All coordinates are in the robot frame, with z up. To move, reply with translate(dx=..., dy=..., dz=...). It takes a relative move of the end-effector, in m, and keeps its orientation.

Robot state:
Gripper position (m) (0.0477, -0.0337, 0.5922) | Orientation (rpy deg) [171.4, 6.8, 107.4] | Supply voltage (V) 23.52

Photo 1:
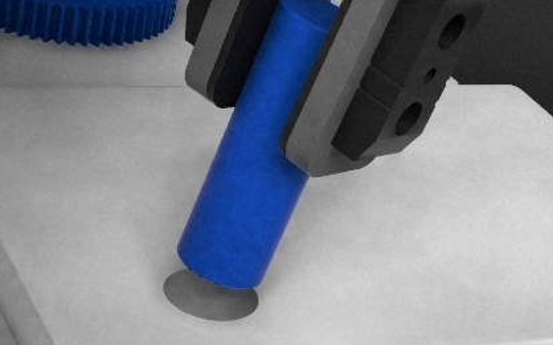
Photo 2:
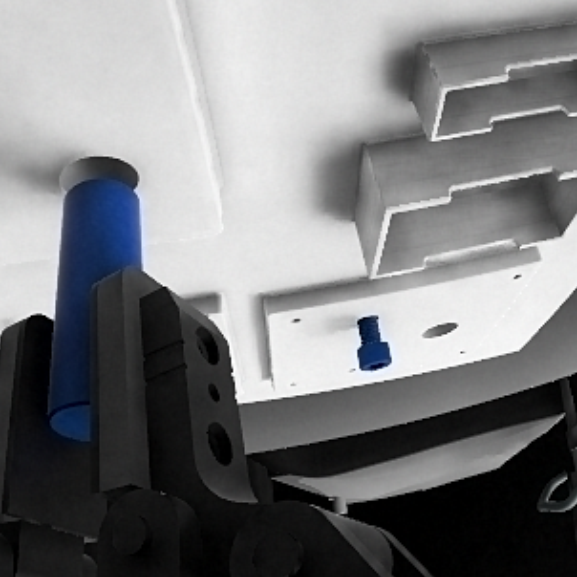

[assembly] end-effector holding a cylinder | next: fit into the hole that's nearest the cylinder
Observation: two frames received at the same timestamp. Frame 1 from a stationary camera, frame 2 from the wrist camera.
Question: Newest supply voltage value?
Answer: 23.52 V
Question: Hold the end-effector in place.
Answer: translate(dx=0.0000, dy=0.0000, dz=0.0000)
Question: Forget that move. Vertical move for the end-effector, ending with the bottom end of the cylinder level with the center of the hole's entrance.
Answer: translate(dx=0.0000, dy=0.0000, dz=-0.0064)
